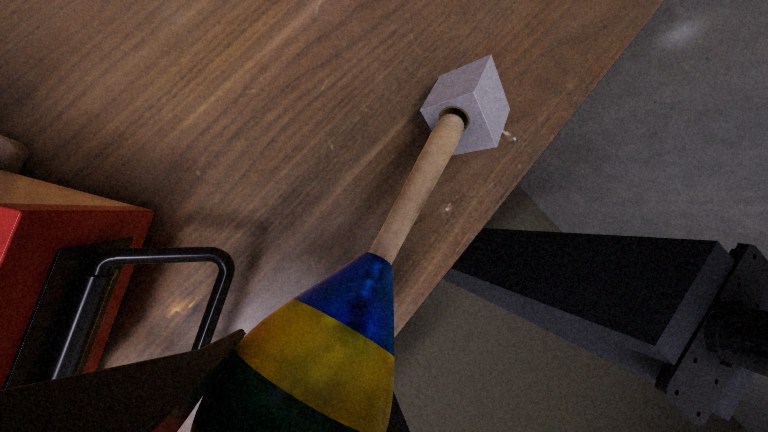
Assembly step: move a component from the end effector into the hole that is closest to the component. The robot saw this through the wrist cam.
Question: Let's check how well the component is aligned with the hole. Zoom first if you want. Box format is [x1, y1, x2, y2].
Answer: [380, 80, 510, 210]
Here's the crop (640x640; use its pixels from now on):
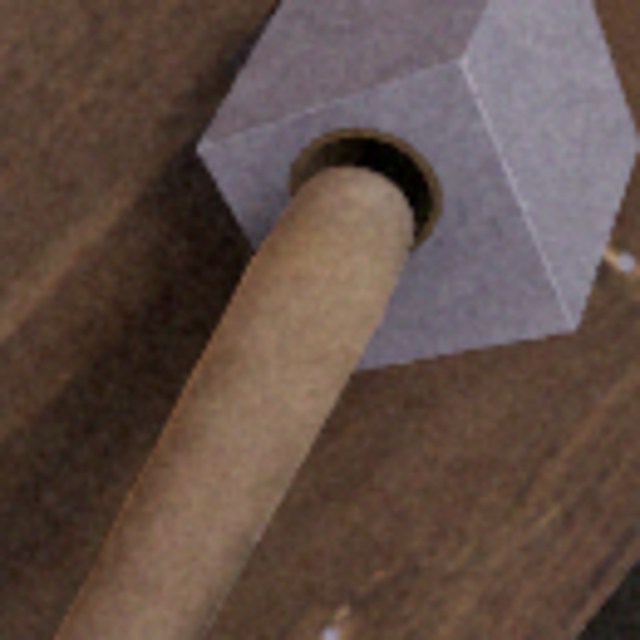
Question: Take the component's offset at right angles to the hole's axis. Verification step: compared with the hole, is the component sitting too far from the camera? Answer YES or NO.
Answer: NO
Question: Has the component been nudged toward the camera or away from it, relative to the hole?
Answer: Toward it
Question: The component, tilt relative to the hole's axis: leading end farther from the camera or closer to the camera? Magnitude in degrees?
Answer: 0°
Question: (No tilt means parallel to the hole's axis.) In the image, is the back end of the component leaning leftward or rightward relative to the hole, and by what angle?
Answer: Leftward, 2°
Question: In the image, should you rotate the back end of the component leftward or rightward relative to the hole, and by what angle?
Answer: Rightward, 2°
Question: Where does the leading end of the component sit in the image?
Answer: (360, 208)
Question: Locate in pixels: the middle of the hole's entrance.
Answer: (363, 196)
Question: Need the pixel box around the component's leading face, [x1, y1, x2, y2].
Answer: [306, 158, 415, 255]
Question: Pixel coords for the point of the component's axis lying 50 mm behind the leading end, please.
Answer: (204, 498)
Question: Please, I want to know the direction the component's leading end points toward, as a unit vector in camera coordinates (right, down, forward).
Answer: [0.45, -0.77, 0.46]
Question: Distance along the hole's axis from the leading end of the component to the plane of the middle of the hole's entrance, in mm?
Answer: 7 mm
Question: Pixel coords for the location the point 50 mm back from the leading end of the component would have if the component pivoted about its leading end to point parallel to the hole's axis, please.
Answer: (217, 507)
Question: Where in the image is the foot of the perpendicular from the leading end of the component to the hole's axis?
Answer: (345, 233)
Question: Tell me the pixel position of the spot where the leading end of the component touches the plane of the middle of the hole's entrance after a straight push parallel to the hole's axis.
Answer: (378, 171)
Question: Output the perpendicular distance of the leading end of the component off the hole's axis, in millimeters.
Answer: 4 mm
